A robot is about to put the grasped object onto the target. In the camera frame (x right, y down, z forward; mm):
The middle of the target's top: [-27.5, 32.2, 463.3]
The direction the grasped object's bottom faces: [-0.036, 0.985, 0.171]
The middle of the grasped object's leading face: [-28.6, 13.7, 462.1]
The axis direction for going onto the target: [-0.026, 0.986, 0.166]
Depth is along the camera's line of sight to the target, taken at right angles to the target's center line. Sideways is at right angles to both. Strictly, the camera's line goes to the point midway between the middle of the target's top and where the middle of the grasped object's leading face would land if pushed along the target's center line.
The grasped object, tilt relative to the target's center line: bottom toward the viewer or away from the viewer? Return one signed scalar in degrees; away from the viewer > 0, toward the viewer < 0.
0
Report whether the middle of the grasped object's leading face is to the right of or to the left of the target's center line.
left
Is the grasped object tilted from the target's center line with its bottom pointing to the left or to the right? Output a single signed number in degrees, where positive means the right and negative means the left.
-1
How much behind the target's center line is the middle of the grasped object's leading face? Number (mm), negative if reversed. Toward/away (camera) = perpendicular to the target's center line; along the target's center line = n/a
1.9
